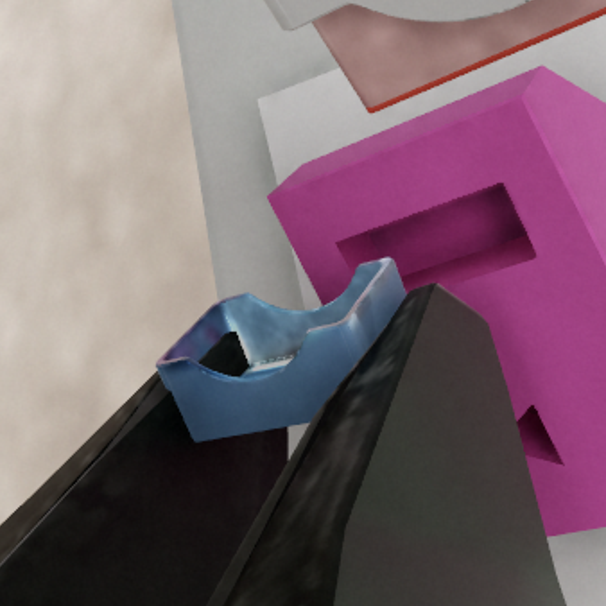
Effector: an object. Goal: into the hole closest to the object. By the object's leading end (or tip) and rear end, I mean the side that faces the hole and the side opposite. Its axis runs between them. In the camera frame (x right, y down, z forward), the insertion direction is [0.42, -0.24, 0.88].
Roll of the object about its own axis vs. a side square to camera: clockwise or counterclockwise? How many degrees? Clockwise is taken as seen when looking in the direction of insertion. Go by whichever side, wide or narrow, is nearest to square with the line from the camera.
clockwise, 33°
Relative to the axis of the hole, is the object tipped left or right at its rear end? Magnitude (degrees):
0°
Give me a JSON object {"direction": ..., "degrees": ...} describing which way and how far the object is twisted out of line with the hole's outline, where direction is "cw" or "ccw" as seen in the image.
{"direction": "cw", "degrees": 4}
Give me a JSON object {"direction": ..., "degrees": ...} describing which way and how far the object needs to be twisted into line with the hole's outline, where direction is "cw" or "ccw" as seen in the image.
{"direction": "ccw", "degrees": 4}
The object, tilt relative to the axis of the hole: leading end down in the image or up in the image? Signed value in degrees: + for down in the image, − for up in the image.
0
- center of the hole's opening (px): [433, 249]
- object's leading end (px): [318, 315]
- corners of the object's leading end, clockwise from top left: [217, 299], [396, 254], [429, 333], [248, 370]
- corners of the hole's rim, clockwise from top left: [335, 242], [502, 181], [540, 256], [370, 310]
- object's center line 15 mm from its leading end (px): [263, 385]
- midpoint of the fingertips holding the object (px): [295, 307]
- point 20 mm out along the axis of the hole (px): [385, 324]
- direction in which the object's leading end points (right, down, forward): [0.42, -0.24, 0.88]
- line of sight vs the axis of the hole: 29°
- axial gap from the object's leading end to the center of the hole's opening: 21.4 mm
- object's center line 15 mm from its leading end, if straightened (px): [263, 386]
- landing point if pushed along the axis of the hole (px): [377, 238]
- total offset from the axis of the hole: 7.4 mm
